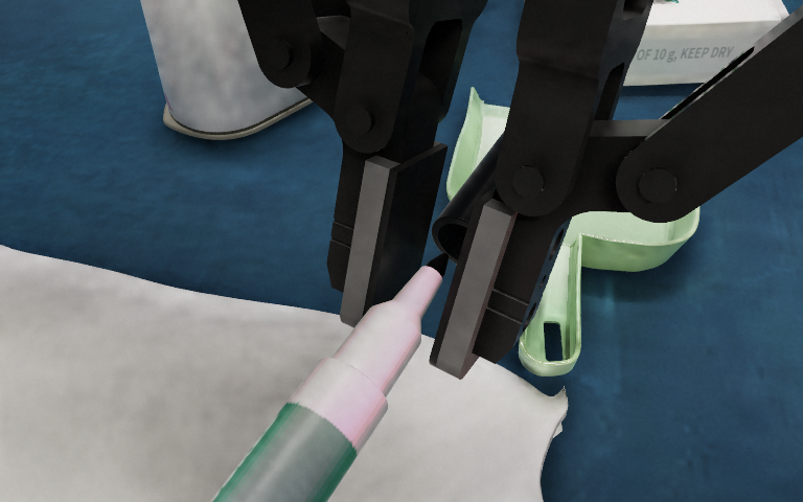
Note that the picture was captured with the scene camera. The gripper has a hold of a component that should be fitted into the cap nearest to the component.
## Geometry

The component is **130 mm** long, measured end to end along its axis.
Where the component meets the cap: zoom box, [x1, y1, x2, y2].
[300, 110, 560, 370]
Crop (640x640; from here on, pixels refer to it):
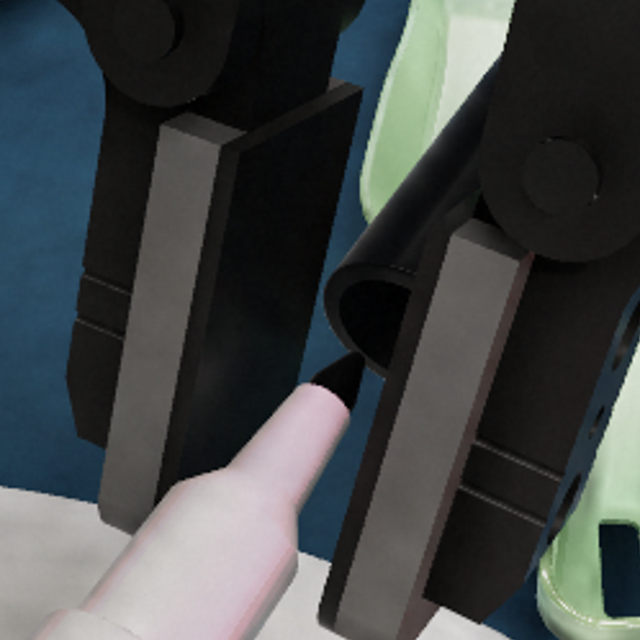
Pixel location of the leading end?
(357, 357)
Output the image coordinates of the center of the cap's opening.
(400, 332)
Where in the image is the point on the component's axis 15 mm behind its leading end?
(265, 487)
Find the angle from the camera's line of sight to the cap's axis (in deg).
54.7
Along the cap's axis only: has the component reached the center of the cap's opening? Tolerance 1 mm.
No
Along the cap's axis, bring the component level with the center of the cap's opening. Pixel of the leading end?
(405, 287)
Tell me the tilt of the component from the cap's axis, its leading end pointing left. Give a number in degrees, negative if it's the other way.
-1.0
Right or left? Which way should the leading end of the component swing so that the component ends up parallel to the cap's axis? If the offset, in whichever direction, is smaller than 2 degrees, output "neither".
neither
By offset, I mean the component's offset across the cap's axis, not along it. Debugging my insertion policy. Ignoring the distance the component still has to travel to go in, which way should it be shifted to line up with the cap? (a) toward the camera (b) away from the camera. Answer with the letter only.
b
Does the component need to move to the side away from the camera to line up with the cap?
Yes
